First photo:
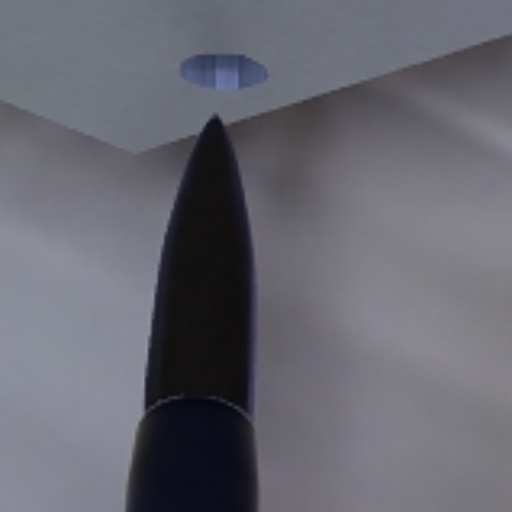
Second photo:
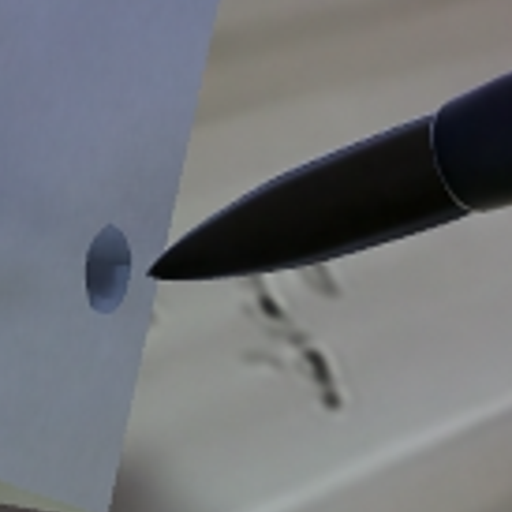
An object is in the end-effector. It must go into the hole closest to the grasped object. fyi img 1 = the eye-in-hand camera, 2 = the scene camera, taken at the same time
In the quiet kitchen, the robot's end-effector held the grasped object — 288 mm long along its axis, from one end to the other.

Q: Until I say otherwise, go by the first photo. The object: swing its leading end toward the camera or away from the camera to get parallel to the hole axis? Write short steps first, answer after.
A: If it were straight, the object would be seen about 68° from end-on
It's seen about 44° from end-on
Its tail end leans 68 - 44 = 24° toward the camera, so its leading end points away from the camera
So: toward
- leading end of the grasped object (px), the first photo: (215, 115)
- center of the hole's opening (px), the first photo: (222, 71)
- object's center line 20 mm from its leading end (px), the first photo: (205, 280)
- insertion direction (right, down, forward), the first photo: [0.05, -0.90, 0.44]
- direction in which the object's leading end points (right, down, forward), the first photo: [0.05, -0.65, 0.76]
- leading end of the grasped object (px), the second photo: (148, 274)
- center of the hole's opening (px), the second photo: (108, 269)
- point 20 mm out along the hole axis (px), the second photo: (299, 288)
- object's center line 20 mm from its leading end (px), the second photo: (315, 212)
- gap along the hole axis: 4.6 mm
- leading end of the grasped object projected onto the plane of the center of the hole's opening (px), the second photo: (105, 270)
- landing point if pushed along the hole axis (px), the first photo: (218, 70)
